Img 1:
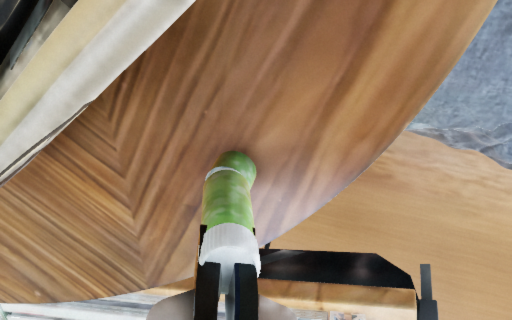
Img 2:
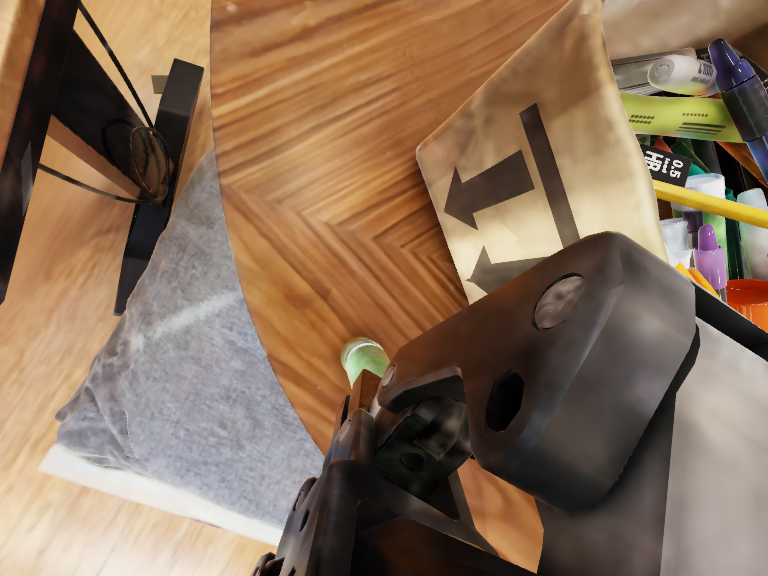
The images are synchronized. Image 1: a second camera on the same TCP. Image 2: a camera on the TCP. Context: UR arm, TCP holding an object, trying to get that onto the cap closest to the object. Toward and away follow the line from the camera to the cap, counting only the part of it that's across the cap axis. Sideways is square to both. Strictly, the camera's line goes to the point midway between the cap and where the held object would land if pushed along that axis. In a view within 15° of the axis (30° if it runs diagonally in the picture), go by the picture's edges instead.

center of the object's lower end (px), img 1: (226, 185)
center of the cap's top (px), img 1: (230, 179)
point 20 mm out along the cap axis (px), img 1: (214, 208)
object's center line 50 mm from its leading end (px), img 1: (227, 262)
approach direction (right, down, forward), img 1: [0.24, -0.50, 0.83]
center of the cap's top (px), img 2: (363, 359)
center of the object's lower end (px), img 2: (365, 359)
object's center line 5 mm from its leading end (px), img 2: (367, 364)
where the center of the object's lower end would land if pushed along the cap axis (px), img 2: (363, 357)
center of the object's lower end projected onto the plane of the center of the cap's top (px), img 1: (228, 180)

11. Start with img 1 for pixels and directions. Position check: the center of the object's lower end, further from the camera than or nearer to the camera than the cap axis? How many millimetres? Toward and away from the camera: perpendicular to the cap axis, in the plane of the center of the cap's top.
further, 0.7 mm

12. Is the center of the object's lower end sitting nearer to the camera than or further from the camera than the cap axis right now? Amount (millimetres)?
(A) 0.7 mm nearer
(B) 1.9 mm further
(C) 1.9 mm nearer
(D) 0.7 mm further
D

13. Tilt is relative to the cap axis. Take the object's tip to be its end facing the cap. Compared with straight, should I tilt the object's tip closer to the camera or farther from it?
Closer to the camera.
